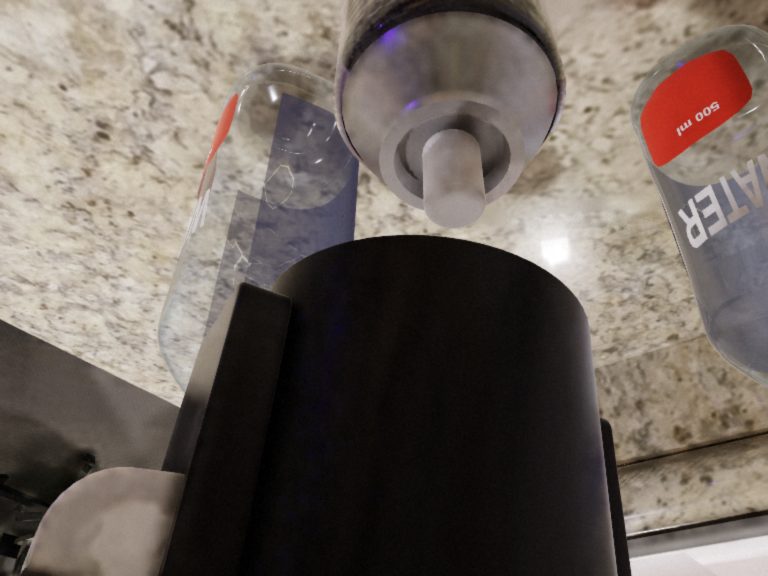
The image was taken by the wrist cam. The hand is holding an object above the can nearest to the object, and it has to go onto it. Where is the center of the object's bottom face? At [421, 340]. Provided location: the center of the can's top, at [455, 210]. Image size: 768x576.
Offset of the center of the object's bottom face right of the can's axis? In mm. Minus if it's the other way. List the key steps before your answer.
Leading end at [421, 340], can at [455, 210]
Gap along the axis ≈ 31.1 mm
Pushed straight on, it lands at [418, 203]
Its miss has a component of 35.8 px left
Scale that way ≈ 5.24 px/mm
Offset = 35.8 / 5.24 = 6.8 mm
Answer: -6.8
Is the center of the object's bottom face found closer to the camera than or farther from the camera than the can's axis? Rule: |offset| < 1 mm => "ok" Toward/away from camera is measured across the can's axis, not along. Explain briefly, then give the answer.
Leading end at [421, 340], can at [455, 210]
Gap along the axis ≈ 31.1 mm
Pushed straight on, it lands at [418, 203]
Its miss has a component of 8.2 px closer to the camera
Scale that way ≈ 3.74 px/mm
Offset = 8.2 / 3.74 = 2.2 mm
Answer: closer
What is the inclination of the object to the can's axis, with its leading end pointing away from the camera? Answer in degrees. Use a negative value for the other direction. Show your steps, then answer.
If it were straight, the object would be seen about 56° from end-on
It's seen about 58° from end-on
Its back end leans 58 - 56 = 2° farther from the camera, so its leading end points closer to the camera
Answer: -2
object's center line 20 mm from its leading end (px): [413, 459]
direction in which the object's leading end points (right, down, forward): [0.09, -0.80, 0.59]
